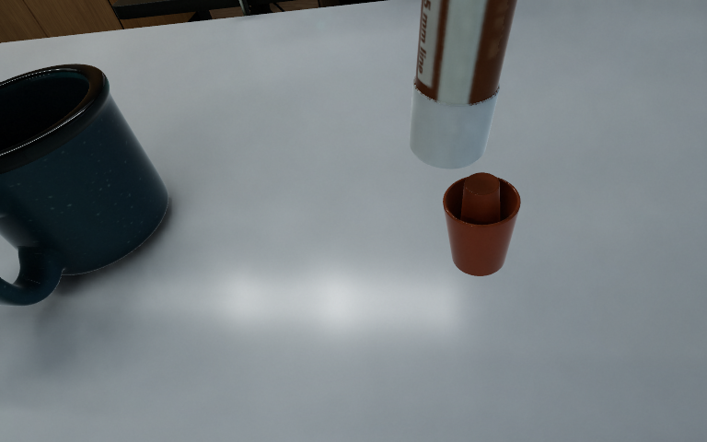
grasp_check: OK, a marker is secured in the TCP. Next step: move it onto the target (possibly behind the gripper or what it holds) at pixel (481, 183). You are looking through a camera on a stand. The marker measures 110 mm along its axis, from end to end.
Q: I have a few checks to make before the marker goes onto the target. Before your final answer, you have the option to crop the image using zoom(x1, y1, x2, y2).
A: zoom(360, 30, 560, 230)
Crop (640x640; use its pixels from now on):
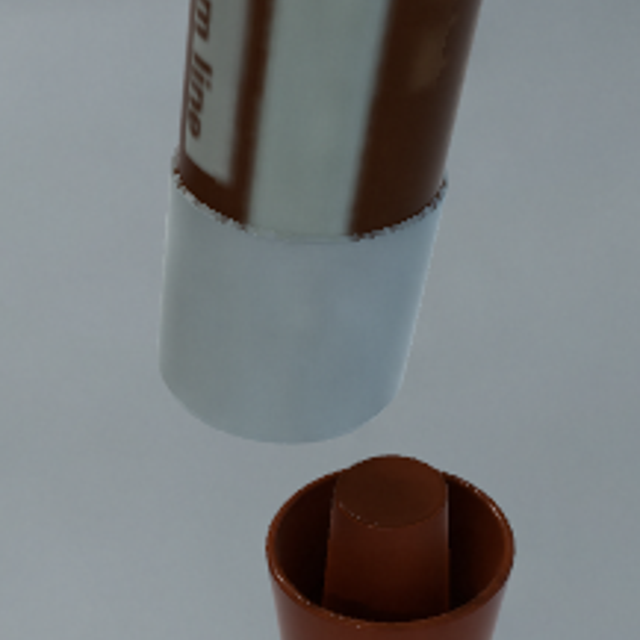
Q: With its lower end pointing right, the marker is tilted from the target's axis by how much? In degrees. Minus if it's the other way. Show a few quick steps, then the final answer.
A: Lower end at (277, 371)
20 mm back along its center line: (314, 118)
If it were straight, that would be at (269, 120)
The difference has a component of 44.6 px right
At about 16.12 px/mm, that's 44.6 / 16.12 = 2.8 mm
Its top leans asin(2.8 / 20) = 8° that way, so its lower end points left
Final answer: -8
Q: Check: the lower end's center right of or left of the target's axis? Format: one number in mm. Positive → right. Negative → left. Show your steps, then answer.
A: Lower end at (277, 371), target at (390, 489)
Gap along the axis ≈ 10.0 mm
Pushed straight on, it lands at (280, 473)
Its miss has a component of 110.0 px left
Scale that way ≈ 13.32 px/mm
Offset = 110.0 / 13.32 = 8.3 mm
Final answer: -8.3
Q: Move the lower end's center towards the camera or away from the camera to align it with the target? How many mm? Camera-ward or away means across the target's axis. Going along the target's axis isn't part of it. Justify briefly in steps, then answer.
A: Lower end at (277, 371), target at (390, 489)
Gap along the axis ≈ 10.0 mm
Pushed straight on, it lands at (280, 473)
Its miss has a component of 17.7 px away from the camera
Scale that way ≈ 8.69 px/mm
Offset = 17.7 / 8.69 = 2.0 mm
Final answer: 2.0 mm towards
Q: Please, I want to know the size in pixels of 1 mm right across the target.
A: 13.6
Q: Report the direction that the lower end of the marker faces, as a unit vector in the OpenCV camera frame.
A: [0.03, 0.68, 0.73]
